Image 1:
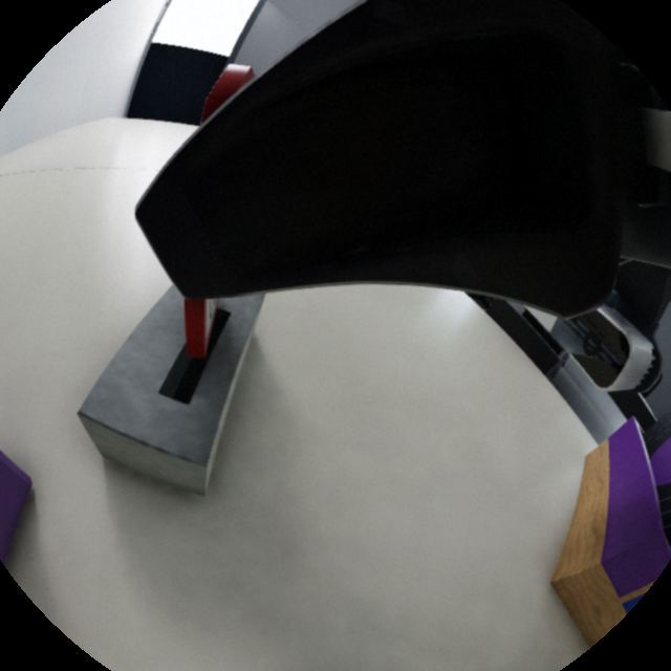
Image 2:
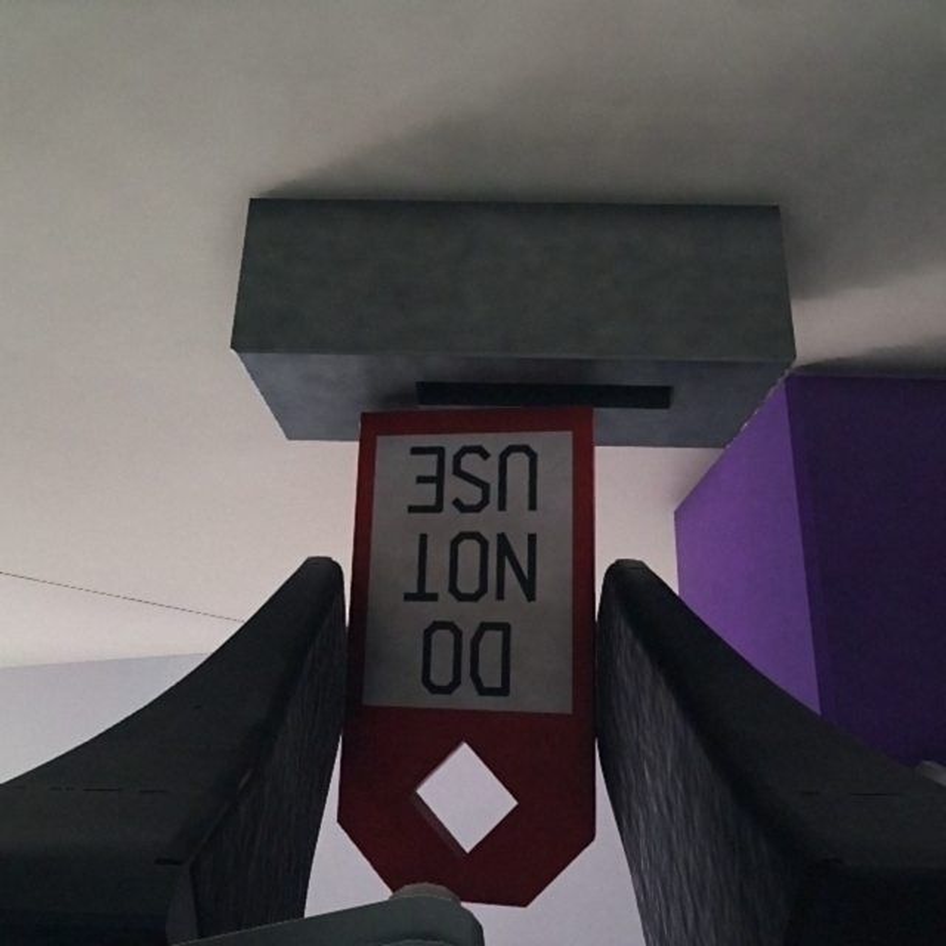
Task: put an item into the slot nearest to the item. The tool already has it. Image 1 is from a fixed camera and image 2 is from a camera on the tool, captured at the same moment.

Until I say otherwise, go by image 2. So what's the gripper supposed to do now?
Swing the item's back end 6.7° towards the camera, pivoting on its leading end. Twist it 10.6° clockwise, as seen from its back end. Shift the item 11 mm right and 1 mm towards the camera. Then push it straight in.

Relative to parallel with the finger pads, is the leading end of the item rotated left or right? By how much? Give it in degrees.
0.0°

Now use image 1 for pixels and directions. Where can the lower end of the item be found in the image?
[206, 317]

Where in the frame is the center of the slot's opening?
[199, 346]

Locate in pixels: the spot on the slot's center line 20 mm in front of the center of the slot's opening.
[207, 289]

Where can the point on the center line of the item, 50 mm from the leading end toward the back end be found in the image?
[225, 148]

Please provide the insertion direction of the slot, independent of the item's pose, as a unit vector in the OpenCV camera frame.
[-0.40, 0.72, 0.57]

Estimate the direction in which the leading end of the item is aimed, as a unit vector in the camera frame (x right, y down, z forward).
[-0.29, 0.76, 0.59]

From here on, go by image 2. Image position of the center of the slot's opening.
[546, 395]

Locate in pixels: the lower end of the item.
[476, 412]

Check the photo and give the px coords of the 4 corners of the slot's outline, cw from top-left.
[414, 381], [682, 386], [669, 409], [418, 404]

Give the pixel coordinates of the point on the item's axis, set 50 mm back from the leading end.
[466, 752]

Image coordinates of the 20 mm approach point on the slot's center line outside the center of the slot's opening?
[546, 521]

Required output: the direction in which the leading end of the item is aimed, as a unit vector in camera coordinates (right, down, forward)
[0.03, -0.98, 0.22]

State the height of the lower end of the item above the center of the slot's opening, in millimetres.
2 mm

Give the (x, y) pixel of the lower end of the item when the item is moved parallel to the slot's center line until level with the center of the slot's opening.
[476, 399]

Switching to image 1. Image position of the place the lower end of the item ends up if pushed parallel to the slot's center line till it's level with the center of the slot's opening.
[205, 322]

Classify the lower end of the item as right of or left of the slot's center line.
right
